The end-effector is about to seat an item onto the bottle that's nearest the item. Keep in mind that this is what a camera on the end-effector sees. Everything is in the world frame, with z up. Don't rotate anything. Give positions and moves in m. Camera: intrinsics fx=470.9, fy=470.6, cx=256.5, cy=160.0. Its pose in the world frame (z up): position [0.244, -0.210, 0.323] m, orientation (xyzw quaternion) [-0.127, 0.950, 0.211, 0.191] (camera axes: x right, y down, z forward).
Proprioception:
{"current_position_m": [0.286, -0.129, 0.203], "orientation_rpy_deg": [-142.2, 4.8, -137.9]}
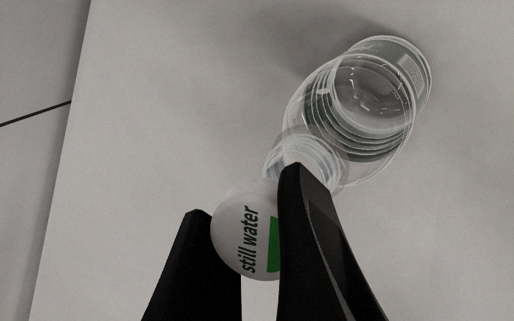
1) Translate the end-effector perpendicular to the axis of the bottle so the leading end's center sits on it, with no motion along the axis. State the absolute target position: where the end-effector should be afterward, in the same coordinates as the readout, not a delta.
[0.286, -0.134, 0.203]
